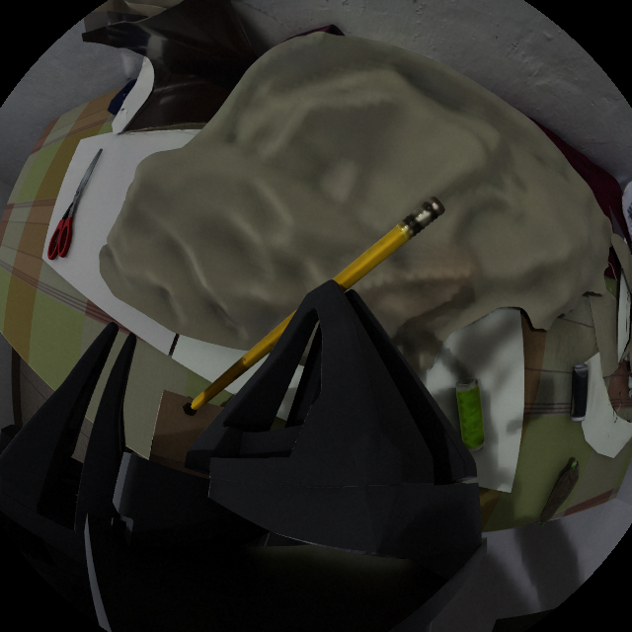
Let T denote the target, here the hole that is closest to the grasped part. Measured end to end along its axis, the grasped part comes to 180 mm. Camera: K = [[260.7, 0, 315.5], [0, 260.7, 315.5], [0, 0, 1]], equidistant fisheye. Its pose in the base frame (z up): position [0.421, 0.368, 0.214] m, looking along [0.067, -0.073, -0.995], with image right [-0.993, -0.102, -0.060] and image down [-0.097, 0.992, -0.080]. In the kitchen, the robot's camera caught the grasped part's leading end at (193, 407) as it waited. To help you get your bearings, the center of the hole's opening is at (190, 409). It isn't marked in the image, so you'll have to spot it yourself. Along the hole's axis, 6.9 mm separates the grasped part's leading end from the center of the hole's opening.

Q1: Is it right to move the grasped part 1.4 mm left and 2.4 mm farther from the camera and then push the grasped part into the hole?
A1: Not yet. Swing the grasped part's rear end 13° left and 5° farther from the camera, pivoting on its leading end. Then make that move, and push it straight in.
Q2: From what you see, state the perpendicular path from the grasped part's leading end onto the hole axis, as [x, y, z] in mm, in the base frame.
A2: [1.5, -1.8, -1.5]
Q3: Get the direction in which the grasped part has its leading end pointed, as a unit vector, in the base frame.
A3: [0.68, 0.62, -0.40]
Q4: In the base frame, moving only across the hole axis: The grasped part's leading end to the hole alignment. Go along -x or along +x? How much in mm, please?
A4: 1.5 mm +x
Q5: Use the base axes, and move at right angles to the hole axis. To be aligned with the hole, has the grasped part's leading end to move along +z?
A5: no
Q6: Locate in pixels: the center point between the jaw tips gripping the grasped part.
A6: (331, 293)
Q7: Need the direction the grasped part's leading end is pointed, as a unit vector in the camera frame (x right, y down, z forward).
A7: [-0.72, 0.58, 0.40]
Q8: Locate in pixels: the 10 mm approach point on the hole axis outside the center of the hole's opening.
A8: (193, 401)
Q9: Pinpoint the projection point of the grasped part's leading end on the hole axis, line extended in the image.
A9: (192, 404)
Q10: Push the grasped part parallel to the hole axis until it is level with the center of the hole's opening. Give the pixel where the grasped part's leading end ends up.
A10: (190, 412)
